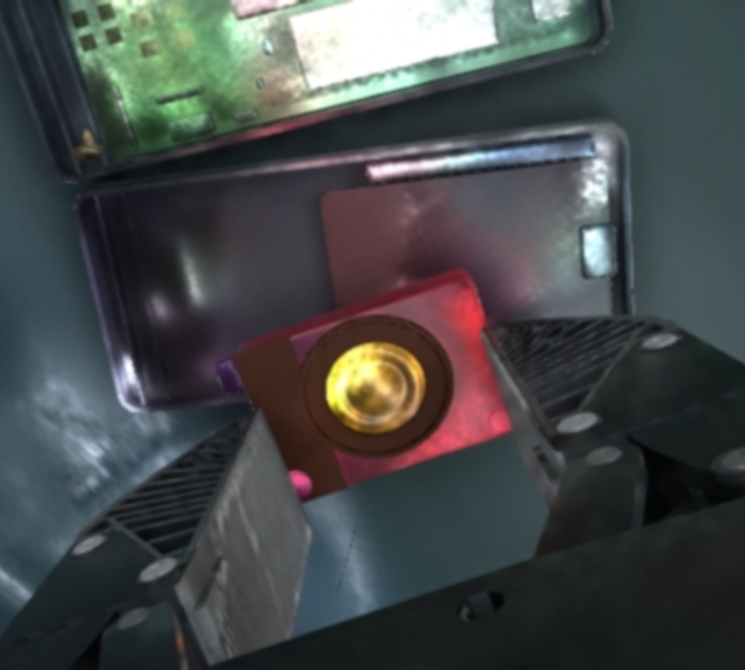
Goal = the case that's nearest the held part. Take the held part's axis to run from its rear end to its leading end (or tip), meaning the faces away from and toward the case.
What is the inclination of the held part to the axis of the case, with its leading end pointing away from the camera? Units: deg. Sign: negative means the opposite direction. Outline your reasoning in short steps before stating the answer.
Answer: Leading end at (376, 381)
10 mm back along its center line: (378, 400)
If it were straight, that would be at (374, 402)
The difference has a component of 2.5 px towards the camera
At about 4.96 px/mm, that's 2.5 / 4.96 = 0.5 mm
Its rear end leans asin(0.5 / 10) = 3° that way, so its leading end points away from the camera
Answer: 3

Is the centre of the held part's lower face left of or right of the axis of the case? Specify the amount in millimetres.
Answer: right, 7.8 mm

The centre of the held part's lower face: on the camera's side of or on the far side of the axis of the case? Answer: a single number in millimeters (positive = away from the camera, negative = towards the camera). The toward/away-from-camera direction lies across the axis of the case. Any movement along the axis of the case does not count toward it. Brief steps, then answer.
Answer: Leading end at (376, 381), case at (354, 278)
Gap along the axis ≈ 16.2 mm
Pushed straight on, it lands at (379, 351)
Its miss has a component of 67.7 px away from the camera
Scale that way ≈ 4.52 px/mm
Offset = 67.7 / 4.52 = 15.0 mm
Answer: 15.0

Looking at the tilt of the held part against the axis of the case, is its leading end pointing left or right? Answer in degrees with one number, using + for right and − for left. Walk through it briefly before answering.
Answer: Leading end at (376, 381)
10 mm back along its center line: (378, 400)
If it were straight, that would be at (374, 402)
The difference has a component of 4.1 px right
At about 5.42 px/mm, that's 4.1 / 5.42 = 0.8 mm
Its rear end leans asin(0.8 / 10) = 5° that way, so its leading end points left
Answer: -5

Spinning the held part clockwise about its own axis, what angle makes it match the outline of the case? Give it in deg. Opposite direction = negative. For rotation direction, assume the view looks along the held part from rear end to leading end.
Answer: 12

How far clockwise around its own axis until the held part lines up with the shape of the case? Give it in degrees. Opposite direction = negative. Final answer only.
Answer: 12
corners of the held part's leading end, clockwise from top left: (233, 344), (466, 264), (515, 416), (293, 489)
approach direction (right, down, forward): [0.07, -0.34, 0.94]
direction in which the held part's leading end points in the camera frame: [-0.02, -0.30, 0.95]
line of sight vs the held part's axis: 21°
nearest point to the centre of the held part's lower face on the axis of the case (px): (348, 302)
